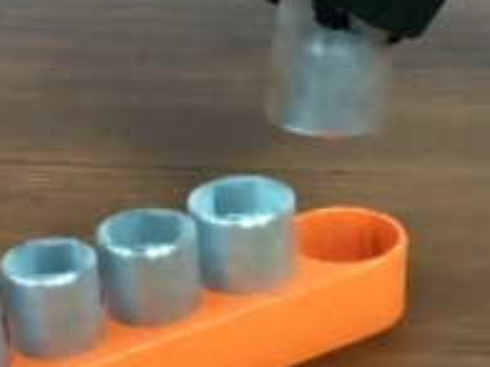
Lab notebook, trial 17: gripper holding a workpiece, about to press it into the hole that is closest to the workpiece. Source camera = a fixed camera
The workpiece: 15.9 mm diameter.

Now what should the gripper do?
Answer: Swing the workpiece's back end 8.4° left and 11.3° to the near side, pivoting on its lower end. Shift the workpiece 2.5 mm right and 2.4 mm to the far side. Then push it straight in.
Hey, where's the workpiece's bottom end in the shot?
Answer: (323, 125)
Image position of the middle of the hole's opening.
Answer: (342, 235)
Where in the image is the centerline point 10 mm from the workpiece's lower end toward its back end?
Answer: (333, 50)
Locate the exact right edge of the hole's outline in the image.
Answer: (399, 234)
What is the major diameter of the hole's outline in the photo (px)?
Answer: 113 px
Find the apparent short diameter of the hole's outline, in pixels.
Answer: 53 px
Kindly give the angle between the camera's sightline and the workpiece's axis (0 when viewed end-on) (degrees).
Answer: 78.5°
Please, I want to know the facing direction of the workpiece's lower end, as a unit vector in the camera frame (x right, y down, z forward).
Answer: [-0.14, 0.95, 0.29]
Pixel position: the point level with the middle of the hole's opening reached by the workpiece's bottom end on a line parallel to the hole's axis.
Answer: (325, 243)
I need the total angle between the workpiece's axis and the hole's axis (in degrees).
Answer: 14.1°
